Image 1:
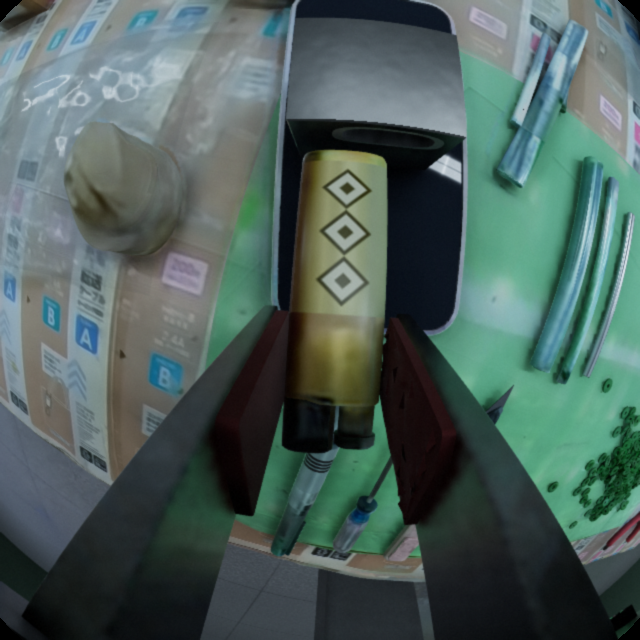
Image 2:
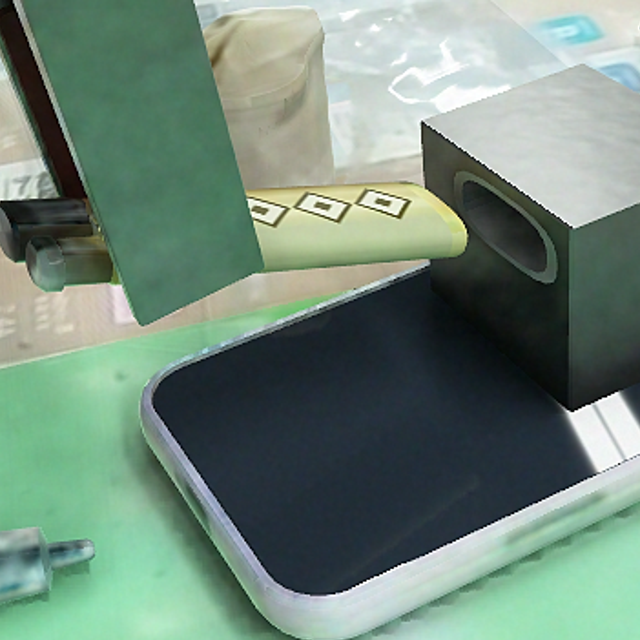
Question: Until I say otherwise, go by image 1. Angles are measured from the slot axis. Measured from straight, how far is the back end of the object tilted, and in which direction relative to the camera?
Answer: 17°, toward the camera
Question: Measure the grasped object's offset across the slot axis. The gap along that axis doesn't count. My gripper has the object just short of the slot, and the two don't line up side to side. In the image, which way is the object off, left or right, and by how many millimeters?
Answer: Left, 12.5 mm
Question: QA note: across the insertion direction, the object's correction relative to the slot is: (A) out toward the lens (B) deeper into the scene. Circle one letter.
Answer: A
